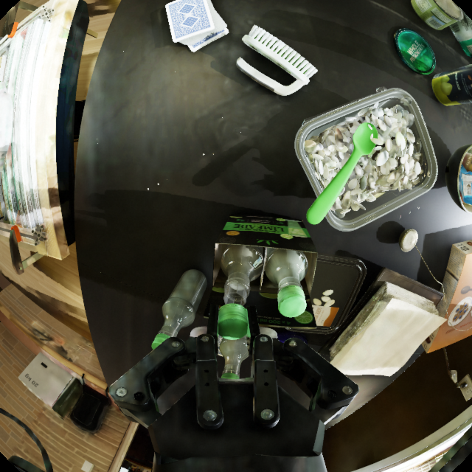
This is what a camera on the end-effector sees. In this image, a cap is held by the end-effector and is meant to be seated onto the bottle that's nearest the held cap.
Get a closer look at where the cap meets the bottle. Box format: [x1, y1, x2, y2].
[190, 250, 290, 350]
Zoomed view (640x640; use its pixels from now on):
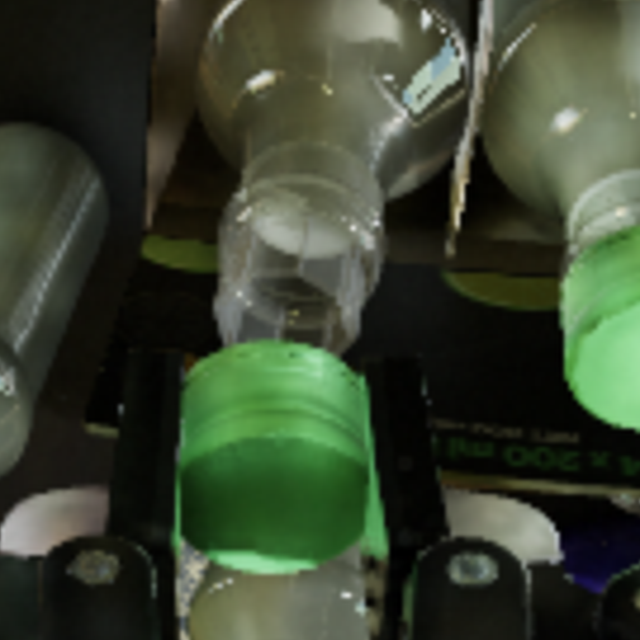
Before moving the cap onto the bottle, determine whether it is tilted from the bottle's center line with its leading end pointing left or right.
Left
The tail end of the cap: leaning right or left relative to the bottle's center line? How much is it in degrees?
Right, 9 deg
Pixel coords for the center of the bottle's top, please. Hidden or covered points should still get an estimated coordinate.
(285, 323)
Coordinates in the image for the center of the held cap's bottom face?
(269, 412)
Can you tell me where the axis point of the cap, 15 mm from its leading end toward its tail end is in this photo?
(272, 495)
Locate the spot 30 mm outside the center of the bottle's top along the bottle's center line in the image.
(253, 472)
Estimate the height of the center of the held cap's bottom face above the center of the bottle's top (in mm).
18.8 mm
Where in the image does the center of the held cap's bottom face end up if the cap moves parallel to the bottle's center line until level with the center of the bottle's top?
(287, 322)
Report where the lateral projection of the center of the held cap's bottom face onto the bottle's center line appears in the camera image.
(266, 412)
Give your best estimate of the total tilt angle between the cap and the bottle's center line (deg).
9 deg
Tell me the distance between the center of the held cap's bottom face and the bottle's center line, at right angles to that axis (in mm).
0.4 mm
